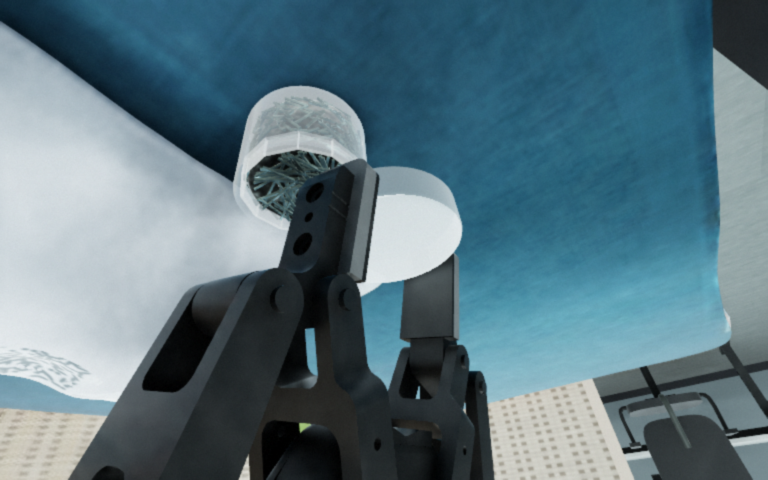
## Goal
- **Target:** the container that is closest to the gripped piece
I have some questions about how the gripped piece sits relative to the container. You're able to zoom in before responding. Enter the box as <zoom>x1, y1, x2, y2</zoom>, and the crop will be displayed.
<zoom>90, 50, 520, 480</zoom>
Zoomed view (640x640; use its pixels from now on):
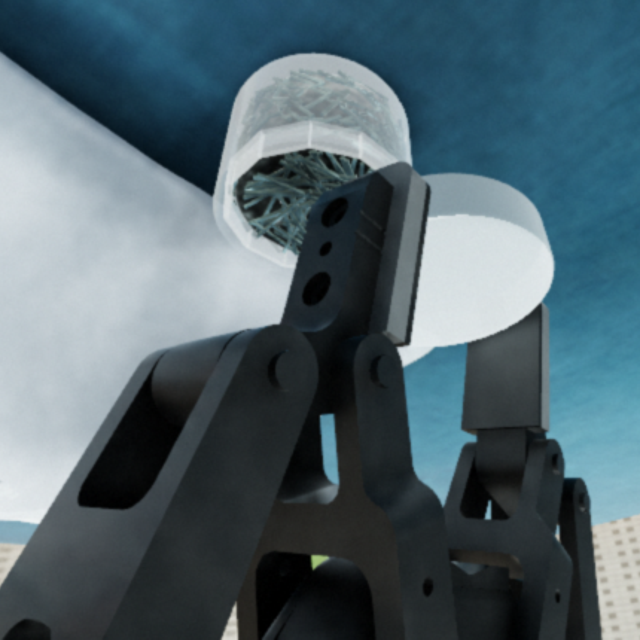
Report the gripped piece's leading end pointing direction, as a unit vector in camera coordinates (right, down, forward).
[-0.12, -0.80, 0.59]
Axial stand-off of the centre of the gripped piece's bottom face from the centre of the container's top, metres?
0.0128 m
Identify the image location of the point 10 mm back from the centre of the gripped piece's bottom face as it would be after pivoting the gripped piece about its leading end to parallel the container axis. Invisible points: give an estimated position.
(442, 285)
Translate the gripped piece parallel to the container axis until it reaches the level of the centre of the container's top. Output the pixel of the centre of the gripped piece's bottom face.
(434, 216)
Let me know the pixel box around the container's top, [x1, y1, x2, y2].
[223, 145, 408, 271]
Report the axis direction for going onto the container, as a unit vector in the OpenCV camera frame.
[-0.09, -0.80, 0.59]
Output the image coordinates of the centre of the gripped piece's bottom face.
(438, 253)
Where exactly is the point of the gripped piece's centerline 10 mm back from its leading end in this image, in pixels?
(443, 285)
